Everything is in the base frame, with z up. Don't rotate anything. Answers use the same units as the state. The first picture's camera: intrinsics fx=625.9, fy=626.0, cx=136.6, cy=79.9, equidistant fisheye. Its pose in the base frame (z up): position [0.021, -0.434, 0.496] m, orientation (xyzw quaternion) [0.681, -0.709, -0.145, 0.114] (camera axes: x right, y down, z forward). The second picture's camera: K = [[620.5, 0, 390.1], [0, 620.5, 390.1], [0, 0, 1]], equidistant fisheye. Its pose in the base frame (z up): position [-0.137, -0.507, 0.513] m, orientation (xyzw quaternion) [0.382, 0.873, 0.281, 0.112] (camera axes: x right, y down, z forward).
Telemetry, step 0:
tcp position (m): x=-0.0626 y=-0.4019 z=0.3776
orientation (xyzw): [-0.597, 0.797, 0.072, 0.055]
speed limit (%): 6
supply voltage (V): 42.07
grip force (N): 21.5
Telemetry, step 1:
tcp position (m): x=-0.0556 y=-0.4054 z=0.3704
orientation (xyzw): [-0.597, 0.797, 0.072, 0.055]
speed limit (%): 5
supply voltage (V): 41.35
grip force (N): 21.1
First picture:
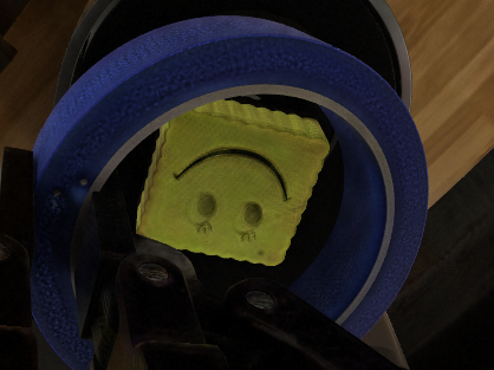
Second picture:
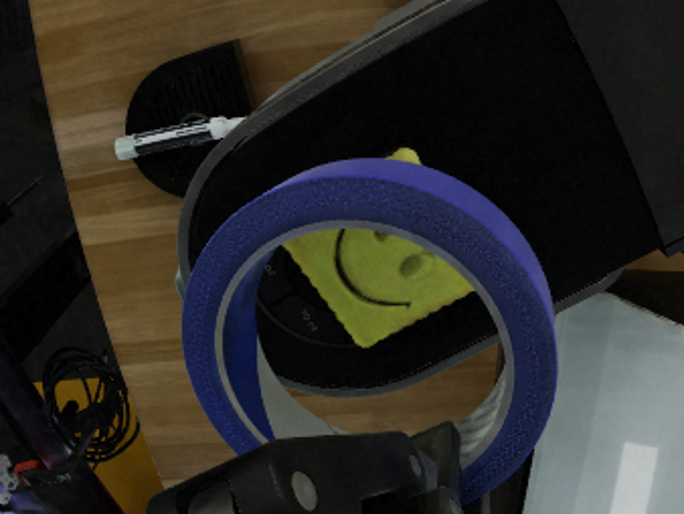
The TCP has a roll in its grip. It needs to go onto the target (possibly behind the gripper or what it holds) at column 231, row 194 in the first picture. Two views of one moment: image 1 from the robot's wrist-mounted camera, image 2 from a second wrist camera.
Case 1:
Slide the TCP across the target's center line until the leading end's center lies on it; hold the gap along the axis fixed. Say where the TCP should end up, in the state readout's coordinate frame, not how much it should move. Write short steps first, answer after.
Now at x=-0.0556 y=-0.4054 z=0.3704
Move by x=-0.0111 y=-0.0068 z=0.0000
x: -0.0556 - 0.0111 = -0.0667
y: -0.4054 - 0.0068 = -0.4122
z: 0.3704 + 0.0000 = 0.3704
Answer: x=-0.0667 y=-0.4122 z=0.3704
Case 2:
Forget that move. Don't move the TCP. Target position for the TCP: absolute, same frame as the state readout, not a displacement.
x=-0.0556 y=-0.4054 z=0.3704
